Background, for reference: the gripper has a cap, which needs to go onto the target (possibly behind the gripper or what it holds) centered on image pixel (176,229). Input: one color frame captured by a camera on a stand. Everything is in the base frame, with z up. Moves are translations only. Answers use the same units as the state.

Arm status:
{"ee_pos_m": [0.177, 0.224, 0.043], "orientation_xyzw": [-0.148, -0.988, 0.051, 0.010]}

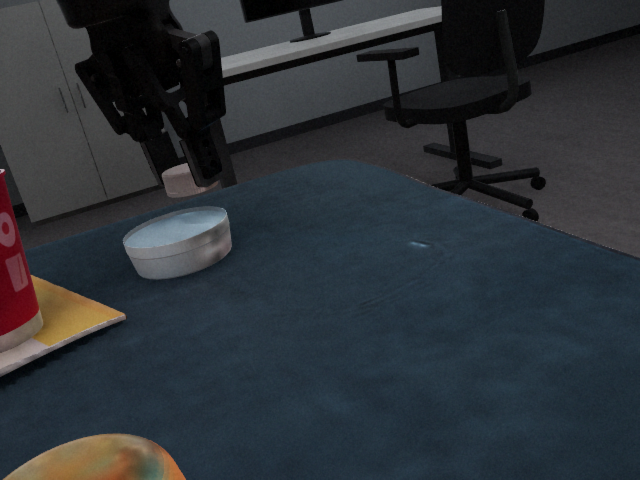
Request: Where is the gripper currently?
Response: [0.177, 0.224, 0.043]

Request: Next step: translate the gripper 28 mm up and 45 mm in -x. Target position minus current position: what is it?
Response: [-0.045, 0.000, 0.028]
